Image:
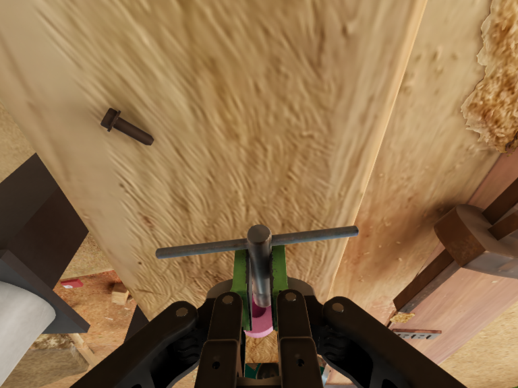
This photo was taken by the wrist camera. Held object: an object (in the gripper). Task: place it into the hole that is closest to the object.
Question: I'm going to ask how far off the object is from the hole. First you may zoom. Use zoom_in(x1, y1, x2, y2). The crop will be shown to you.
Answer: zoom_in(230, 250, 330, 350)
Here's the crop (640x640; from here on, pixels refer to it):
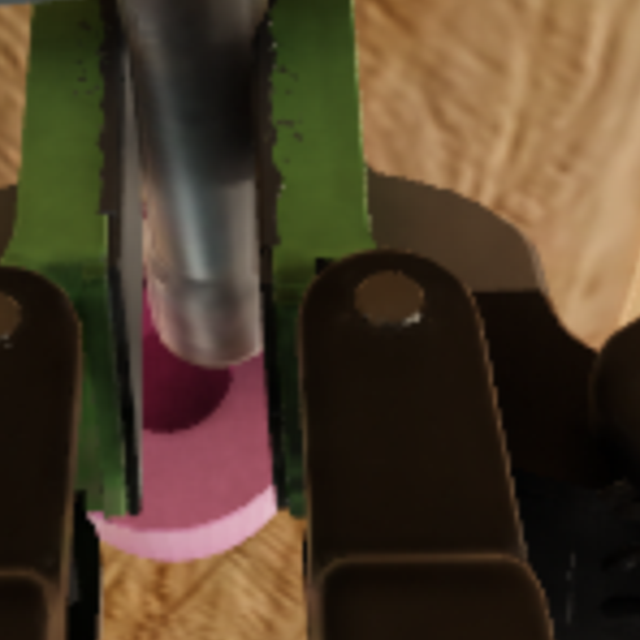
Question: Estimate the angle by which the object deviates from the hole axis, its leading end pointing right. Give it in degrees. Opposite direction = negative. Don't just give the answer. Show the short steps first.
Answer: Leading end at (216, 305)
50 mm back along its center line: (198, 70)
If it were straight, that would be at (211, 179)
The difference has a component of 12.3 px left
At about 11.27 px/mm, that's 12.3 / 11.27 = 1.1 mm
Its tail end leans asin(1.1 / 50) = 1° that way, so its leading end points right
Answer: +1
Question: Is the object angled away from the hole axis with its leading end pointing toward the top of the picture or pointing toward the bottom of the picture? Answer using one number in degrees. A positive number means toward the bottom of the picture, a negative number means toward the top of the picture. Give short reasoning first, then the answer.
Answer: Leading end at (216, 305)
50 mm back along its center line: (198, 70)
If it were straight, that would be at (211, 179)
The difference has a component of 112.5 px toward the top of the picture
At about 11.11 px/mm, that's 112.5 / 11.11 = 10.1 mm
Its tail end leans asin(10.1 / 50) = 12° that way, so its leading end points toward the bottom of the picture
Answer: +12
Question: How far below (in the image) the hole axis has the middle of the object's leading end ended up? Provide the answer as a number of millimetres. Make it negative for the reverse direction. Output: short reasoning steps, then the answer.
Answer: Leading end at (216, 305), hole at (165, 358)
Gap along the axis ≈ 3.0 mm
Pushed straight in, it lands at (216, 311)
Its miss has a component of 46.0 px toward the top of the picture
Scale that way ≈ 9.4 px/mm
Offset = 46.0 / 9.4 = 4.9 mm
Answer: -4.9
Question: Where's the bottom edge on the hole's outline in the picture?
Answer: (165, 433)
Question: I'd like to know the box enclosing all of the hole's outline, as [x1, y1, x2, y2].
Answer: [96, 286, 235, 433]
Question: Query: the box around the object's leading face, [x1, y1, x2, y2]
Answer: [151, 243, 281, 371]
